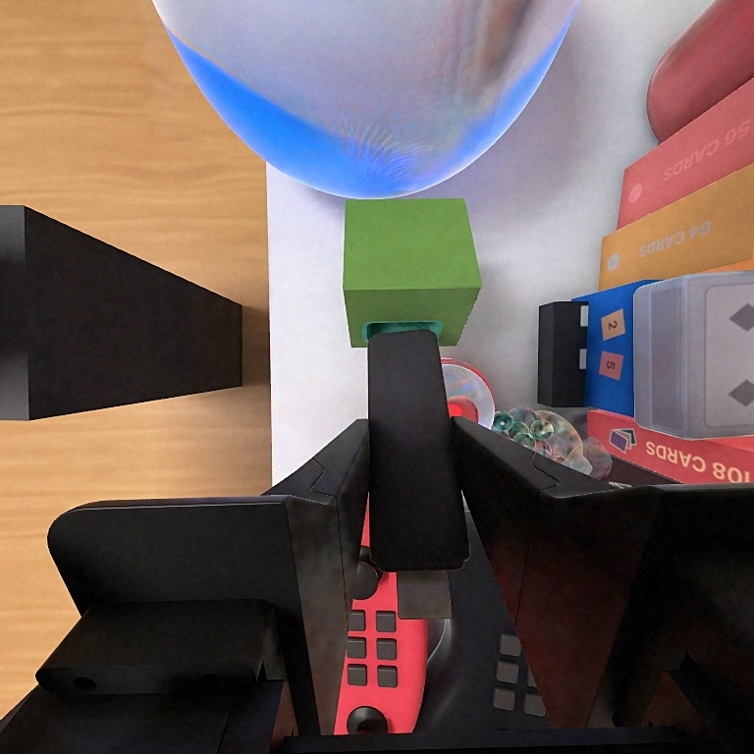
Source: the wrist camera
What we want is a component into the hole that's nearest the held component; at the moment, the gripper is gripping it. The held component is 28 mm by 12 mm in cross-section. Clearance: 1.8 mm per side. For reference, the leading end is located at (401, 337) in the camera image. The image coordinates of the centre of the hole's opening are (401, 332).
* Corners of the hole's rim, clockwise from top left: (366, 323), (440, 321), (434, 341), (367, 342)
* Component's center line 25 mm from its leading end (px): (406, 389)
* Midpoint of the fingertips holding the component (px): (403, 432)
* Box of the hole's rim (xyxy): [366, 321, 440, 342]
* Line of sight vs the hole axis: 56.9 degrees
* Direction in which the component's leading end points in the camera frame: [-0.02, -0.85, 0.53]
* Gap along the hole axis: 8.5 mm
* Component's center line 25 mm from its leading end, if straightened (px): (405, 393)
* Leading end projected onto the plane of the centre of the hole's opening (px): (400, 320)
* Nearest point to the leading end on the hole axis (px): (402, 348)

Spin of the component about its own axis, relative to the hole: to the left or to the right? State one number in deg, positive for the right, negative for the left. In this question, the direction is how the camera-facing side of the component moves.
-7.9

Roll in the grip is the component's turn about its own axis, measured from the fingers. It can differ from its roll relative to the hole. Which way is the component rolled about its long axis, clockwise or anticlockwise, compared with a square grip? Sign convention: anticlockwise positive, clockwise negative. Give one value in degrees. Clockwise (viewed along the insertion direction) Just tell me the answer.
7.0

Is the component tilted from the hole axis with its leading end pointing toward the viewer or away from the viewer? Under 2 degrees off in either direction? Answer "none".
Away

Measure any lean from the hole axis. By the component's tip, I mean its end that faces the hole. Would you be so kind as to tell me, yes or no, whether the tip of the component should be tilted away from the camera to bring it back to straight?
No

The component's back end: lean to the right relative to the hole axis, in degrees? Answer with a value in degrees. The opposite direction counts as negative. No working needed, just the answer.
0.8

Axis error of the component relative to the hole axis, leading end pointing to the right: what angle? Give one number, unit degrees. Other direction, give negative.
-0.8

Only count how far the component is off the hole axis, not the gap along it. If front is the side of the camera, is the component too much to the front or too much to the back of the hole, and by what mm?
Too much to the front, 9.4 mm.

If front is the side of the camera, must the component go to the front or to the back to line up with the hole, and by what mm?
To the back, 9.4 mm.
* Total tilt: 6.6 degrees
